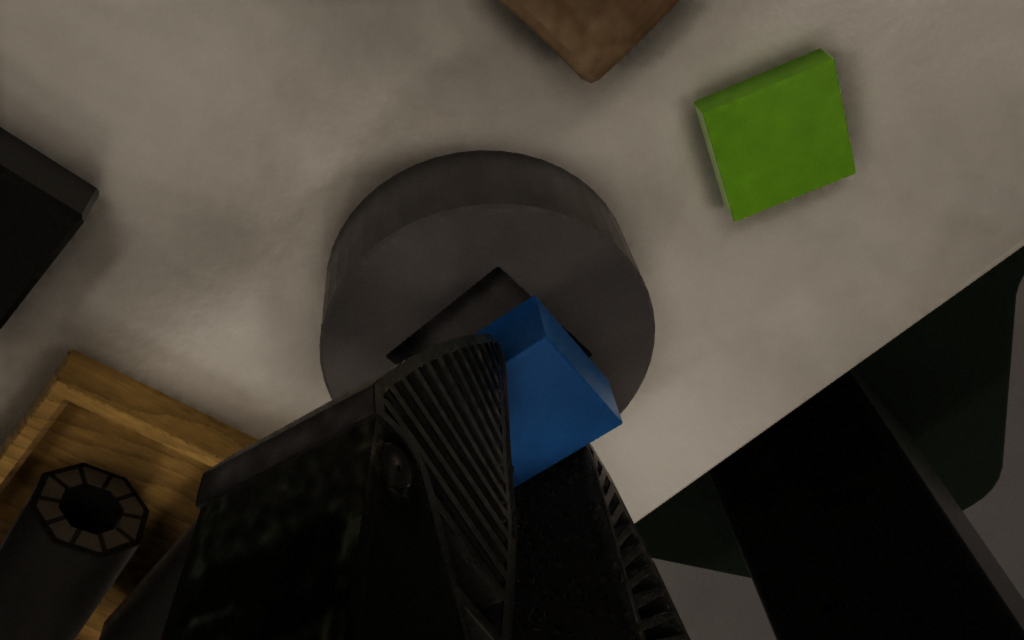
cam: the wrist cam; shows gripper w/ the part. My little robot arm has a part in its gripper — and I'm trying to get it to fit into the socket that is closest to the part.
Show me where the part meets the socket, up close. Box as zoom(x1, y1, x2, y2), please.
zoom(250, 140, 710, 600)
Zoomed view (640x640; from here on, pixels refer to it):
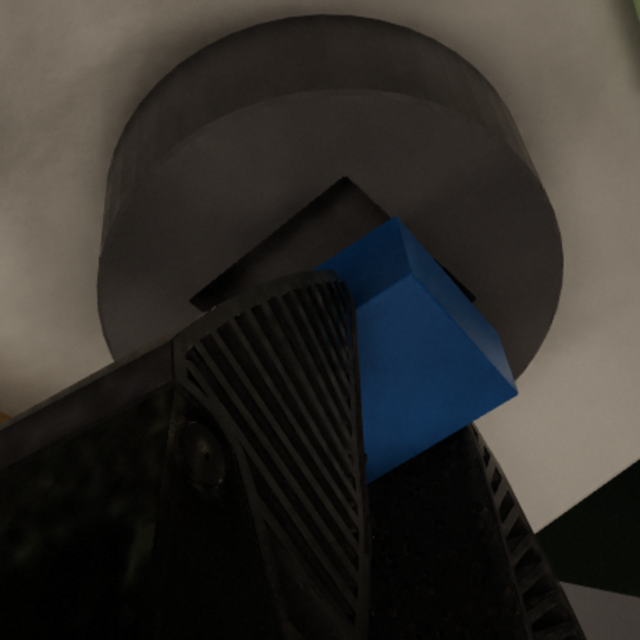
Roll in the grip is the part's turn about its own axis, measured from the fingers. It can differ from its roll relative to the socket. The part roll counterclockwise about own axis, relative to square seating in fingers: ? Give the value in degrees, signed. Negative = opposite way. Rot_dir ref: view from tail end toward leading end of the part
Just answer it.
0.7
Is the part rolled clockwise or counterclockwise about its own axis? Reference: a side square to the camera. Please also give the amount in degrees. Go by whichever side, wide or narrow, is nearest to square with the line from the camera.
Counterclockwise, 25.4 degrees
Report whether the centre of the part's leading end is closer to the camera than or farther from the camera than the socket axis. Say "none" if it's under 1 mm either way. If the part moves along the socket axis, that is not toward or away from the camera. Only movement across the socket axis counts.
none
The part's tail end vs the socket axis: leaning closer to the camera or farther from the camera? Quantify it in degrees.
Farther, 0.3 degrees
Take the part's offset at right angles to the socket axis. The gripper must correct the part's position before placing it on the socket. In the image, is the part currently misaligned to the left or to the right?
To the right
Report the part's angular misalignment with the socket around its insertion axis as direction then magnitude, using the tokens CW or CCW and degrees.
CW 5.5
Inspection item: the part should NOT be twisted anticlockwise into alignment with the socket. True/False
False
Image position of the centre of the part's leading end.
(370, 326)
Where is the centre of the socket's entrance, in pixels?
(335, 299)
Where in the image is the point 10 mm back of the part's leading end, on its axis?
(381, 377)
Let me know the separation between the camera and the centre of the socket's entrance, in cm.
16.6 cm
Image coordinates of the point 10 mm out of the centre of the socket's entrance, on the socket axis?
(342, 348)
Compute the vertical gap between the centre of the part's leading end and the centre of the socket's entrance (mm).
6.8 mm
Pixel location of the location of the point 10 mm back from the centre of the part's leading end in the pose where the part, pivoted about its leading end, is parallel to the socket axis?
(380, 377)
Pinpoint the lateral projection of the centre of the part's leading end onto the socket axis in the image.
(340, 331)
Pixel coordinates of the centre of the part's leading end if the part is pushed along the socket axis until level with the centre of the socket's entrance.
(364, 294)
